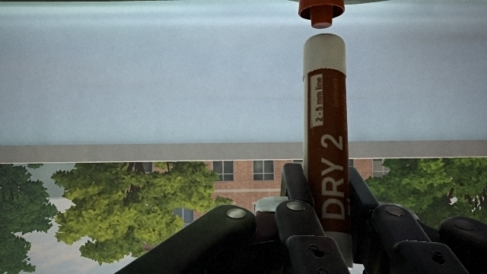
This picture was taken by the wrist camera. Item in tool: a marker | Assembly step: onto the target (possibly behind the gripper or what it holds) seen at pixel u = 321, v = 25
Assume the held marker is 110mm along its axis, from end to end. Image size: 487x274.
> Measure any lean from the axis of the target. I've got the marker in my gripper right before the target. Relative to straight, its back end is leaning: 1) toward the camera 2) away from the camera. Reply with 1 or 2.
1
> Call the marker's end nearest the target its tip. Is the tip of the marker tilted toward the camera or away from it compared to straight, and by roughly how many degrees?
Away from the camera, 19°
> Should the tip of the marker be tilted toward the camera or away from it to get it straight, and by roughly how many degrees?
Toward the camera, 19°
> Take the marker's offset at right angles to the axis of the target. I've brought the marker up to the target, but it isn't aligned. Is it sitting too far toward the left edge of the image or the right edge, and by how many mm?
The right edge, 0.7 mm
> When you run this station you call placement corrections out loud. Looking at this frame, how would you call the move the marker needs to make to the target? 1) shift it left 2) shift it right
1
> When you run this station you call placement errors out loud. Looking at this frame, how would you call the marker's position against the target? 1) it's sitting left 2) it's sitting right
2
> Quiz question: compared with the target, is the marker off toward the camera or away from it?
Away from it
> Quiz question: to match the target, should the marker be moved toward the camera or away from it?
Toward it
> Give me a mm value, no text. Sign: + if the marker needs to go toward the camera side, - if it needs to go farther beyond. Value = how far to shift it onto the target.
6.8
